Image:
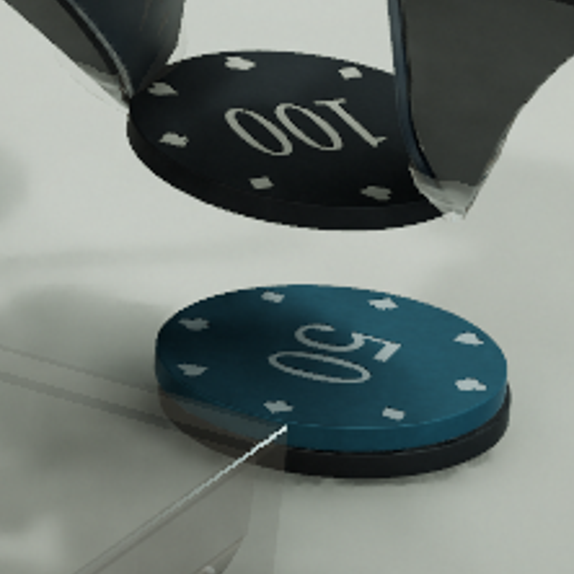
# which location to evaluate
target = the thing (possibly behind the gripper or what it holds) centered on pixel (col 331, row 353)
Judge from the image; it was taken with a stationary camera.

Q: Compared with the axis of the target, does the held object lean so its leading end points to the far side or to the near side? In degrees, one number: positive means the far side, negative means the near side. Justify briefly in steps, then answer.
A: If it were straight, the held object would be seen about 68° from end-on
It's seen about 65° from end-on
Its back end leans 68 - 65 = 3° to the near side, so its leading end points to the far side
Final answer: +3
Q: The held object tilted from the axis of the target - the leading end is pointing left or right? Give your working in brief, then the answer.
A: Leading end at [302, 151]
10 mm back along its center line: [315, 67]
If it were straight, that would be at [309, 64]
The difference has a component of 6.5 px right
At about 9.34 px/mm, that's 6.5 / 9.34 = 0.7 mm
Its back end leans asin(0.7 / 10) = 4° that way, so its leading end points left
Final answer: Left
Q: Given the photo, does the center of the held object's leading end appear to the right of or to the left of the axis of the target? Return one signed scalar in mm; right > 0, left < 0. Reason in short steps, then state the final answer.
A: Leading end at [302, 151], target at [331, 353]
Gap along the axis ≈ 23.0 mm
Pushed straight on, it lands at [287, 345]
Its miss has a component of 44.6 px left
Scale that way ≈ 9.17 px/mm
Offset = 44.6 / 9.17 = 4.9 mm
Final answer: -4.9
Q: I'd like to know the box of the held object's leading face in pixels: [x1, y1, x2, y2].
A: [126, 73, 479, 232]
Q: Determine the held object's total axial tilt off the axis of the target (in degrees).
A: 5°
